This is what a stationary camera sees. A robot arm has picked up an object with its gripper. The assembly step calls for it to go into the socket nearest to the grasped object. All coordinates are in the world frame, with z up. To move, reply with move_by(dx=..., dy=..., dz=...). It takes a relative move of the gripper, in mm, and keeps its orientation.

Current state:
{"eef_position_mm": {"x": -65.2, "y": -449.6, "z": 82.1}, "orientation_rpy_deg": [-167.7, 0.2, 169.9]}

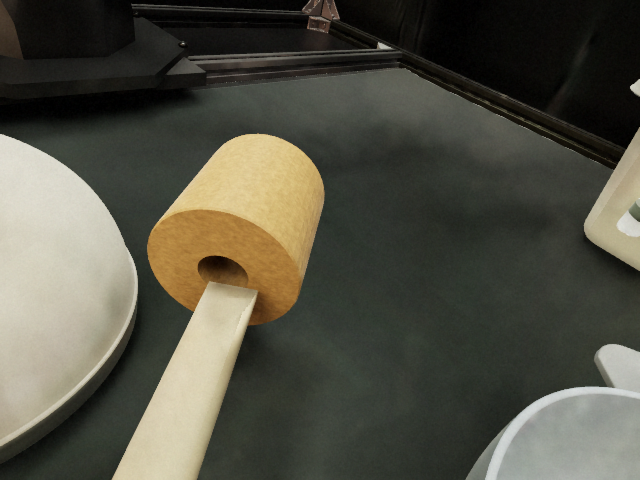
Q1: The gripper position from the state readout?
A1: {"x": -65.2, "y": -449.6, "z": 82.1}
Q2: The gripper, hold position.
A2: move_by(dx=0.0, dy=0.0, dz=0.0)
